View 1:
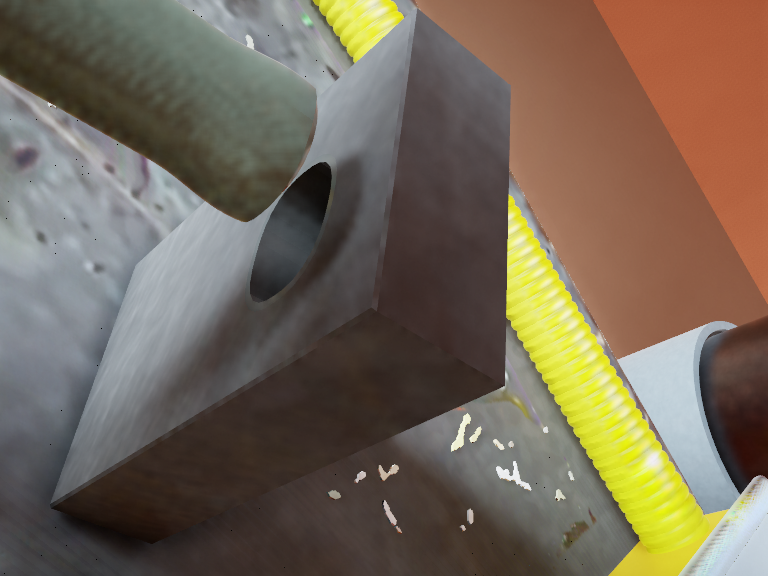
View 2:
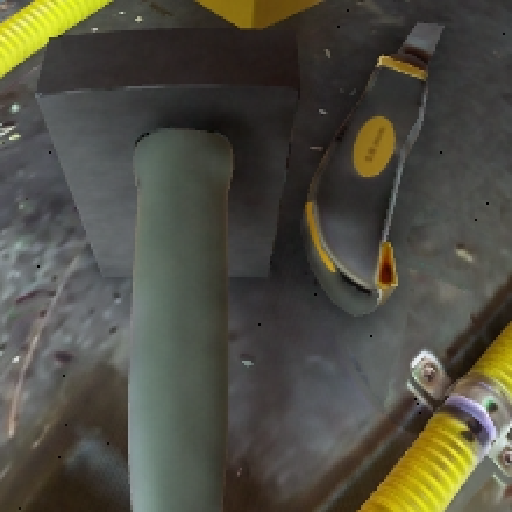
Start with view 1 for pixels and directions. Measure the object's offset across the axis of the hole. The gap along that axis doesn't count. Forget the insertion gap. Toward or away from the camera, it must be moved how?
Away from the camera

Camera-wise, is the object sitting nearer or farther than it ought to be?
nearer

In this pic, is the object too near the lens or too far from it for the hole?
Too near

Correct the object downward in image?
Yes

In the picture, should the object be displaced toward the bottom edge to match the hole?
Yes
